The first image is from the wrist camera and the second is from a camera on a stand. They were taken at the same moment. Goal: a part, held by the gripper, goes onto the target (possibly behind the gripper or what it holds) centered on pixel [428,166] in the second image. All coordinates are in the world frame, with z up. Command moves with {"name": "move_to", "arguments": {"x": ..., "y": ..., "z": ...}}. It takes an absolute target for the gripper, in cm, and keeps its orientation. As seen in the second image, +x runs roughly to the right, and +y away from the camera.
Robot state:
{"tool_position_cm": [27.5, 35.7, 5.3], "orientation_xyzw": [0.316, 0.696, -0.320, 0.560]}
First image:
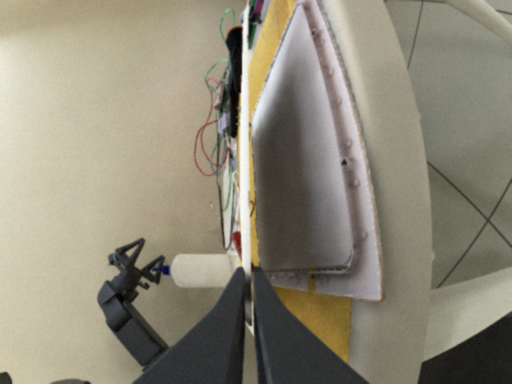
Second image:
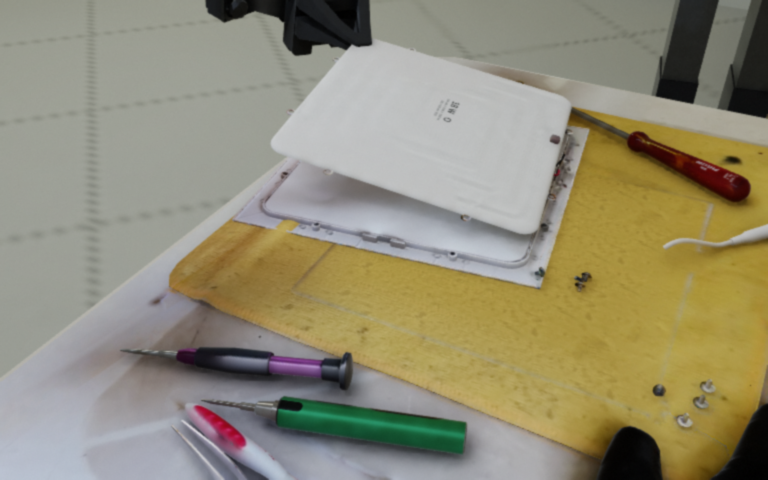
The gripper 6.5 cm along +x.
{"name": "move_to", "arguments": {"x": 34.0, "y": 35.7, "z": 5.3}}
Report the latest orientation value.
[0.316, 0.696, -0.320, 0.560]
